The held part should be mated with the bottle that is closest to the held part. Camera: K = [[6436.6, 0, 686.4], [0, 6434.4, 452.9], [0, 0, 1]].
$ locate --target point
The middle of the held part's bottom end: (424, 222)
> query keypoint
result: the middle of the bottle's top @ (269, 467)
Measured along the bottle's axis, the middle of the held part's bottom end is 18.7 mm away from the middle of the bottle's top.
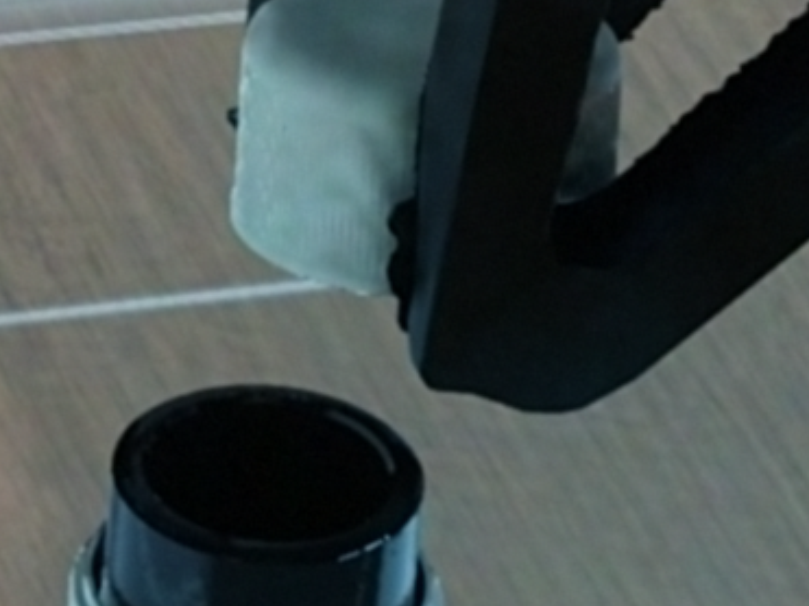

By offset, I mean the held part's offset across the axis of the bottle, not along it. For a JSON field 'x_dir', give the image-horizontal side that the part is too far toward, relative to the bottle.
right
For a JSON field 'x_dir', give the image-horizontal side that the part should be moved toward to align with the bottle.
left
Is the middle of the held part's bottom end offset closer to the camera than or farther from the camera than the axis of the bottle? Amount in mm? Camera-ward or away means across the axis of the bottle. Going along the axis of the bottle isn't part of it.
8.0 mm farther
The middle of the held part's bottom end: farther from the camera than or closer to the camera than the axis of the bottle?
Farther
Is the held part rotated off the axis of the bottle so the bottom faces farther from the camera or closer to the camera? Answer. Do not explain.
Closer
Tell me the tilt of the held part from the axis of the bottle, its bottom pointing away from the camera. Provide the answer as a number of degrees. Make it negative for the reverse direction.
-9
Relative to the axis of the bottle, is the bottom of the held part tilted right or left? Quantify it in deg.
3° right
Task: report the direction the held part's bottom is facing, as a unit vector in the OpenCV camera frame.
[-0.07, 0.90, 0.44]
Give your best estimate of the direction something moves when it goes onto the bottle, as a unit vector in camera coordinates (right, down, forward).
[-0.12, 0.82, 0.57]
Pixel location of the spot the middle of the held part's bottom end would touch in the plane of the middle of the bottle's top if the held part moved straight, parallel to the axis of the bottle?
(402, 422)
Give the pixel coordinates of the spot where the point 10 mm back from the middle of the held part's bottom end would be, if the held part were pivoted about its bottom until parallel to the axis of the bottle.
(436, 112)
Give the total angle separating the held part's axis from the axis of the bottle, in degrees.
9
